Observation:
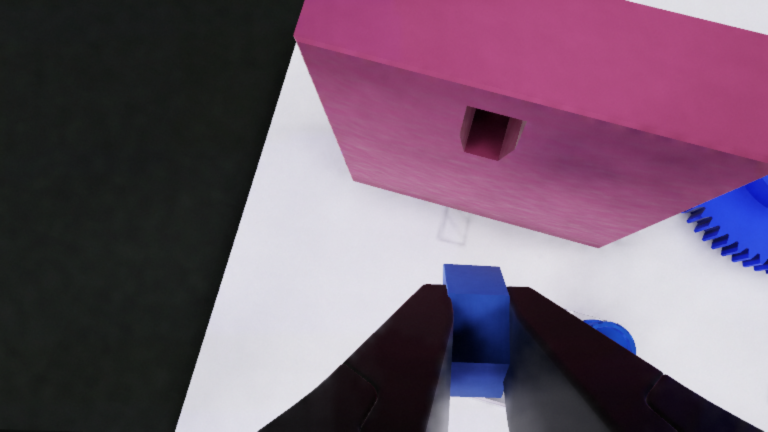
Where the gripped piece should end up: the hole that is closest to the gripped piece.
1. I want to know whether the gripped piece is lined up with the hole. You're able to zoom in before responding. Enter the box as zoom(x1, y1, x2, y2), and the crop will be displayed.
zoom(270, 0, 700, 430)
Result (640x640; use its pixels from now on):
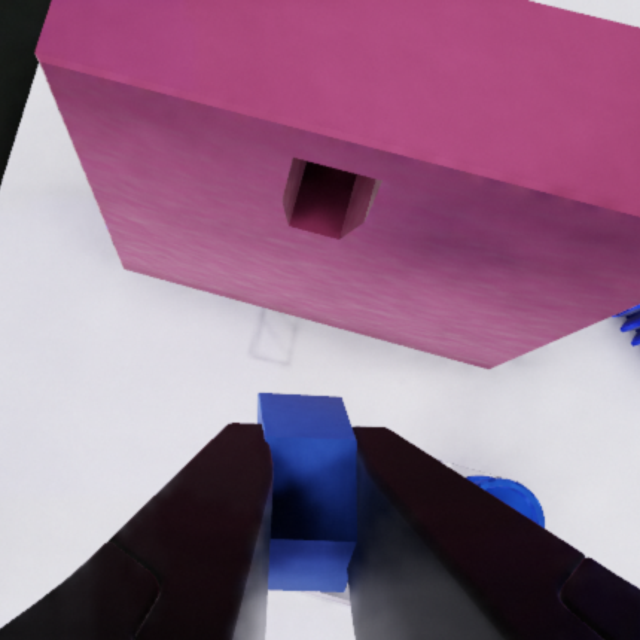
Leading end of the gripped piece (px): (300, 392)
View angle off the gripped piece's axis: 83 degrees

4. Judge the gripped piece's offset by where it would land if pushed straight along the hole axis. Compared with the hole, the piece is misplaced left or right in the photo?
Right

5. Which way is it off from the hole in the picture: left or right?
Right

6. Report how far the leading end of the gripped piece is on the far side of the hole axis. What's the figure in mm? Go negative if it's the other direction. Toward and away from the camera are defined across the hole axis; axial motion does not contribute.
-3.0

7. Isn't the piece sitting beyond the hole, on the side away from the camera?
No
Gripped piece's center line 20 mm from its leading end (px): (301, 577)
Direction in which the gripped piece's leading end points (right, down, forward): [0.02, -0.98, 0.19]
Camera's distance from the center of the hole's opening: 12.2 cm
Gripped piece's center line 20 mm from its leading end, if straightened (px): (252, 569)

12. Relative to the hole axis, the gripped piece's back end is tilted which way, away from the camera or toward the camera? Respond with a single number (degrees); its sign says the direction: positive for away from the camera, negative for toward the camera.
-1
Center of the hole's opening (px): (325, 204)
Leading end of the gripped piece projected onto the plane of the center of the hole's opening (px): (351, 203)

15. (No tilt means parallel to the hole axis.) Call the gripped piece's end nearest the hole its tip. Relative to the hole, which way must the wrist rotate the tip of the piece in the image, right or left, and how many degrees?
Right, 15 degrees

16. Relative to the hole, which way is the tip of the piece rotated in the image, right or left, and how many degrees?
Left, 15 degrees
